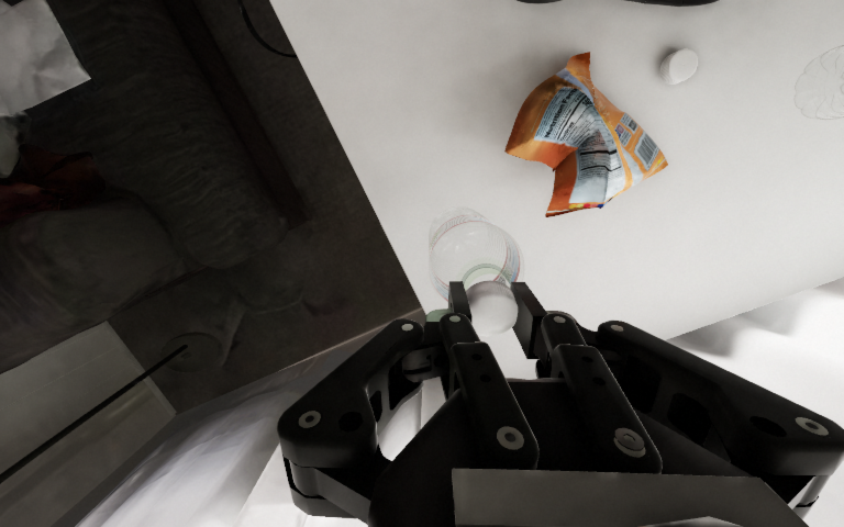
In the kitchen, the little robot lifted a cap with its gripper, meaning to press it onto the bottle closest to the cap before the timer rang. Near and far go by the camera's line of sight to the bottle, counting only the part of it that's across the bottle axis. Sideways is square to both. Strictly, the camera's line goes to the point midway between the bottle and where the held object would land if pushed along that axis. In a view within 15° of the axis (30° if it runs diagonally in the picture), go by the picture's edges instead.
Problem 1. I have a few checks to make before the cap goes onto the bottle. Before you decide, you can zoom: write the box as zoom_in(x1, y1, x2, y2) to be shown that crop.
zoom_in(450, 230, 560, 340)
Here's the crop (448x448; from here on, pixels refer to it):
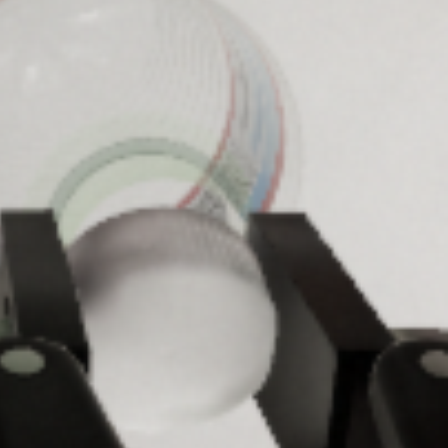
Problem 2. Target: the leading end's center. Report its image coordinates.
[152, 296]
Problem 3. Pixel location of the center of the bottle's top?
[146, 239]
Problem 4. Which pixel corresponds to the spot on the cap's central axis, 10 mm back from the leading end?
[166, 347]
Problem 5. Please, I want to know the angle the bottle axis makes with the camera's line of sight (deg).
22
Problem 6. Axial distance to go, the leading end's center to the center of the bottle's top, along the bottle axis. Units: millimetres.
14.0 mm
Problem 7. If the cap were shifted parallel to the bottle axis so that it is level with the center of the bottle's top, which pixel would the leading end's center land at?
[135, 257]
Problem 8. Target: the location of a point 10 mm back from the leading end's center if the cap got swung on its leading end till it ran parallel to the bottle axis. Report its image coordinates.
[167, 329]
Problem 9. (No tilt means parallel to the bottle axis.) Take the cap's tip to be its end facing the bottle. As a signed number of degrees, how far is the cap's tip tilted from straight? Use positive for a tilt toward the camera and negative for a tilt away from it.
+14°
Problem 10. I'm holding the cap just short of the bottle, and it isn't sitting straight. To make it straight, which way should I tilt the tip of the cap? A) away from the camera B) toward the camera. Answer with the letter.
A
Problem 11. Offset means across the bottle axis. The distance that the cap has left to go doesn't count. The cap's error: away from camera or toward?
Away from the camera.
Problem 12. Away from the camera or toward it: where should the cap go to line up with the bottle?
Toward it
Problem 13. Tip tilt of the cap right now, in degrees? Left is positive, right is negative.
-6°
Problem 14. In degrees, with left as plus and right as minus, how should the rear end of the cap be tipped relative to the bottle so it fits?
-6°
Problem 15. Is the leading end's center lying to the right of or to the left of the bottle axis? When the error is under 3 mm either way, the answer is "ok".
ok
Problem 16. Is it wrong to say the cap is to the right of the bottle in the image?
Yes
